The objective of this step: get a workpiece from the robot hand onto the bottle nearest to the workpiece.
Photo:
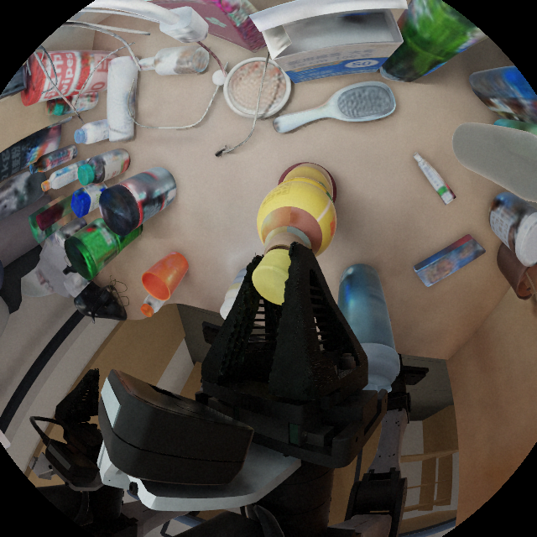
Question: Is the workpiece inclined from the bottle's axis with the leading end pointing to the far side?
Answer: no
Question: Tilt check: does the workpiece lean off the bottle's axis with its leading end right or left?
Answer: right
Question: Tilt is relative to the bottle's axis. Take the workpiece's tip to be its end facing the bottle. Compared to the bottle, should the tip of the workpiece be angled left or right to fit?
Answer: Left.
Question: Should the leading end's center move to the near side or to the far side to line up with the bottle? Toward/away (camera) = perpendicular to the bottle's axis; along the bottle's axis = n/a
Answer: near side
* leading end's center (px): (286, 269)
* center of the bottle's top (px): (283, 261)
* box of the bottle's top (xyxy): [263, 243, 303, 277]
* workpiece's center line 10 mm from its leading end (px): (279, 280)
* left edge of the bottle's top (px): (264, 254)
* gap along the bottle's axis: 5.9 mm
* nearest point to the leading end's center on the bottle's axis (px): (281, 266)
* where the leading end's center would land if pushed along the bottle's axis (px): (287, 264)
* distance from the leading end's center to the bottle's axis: 3.5 mm
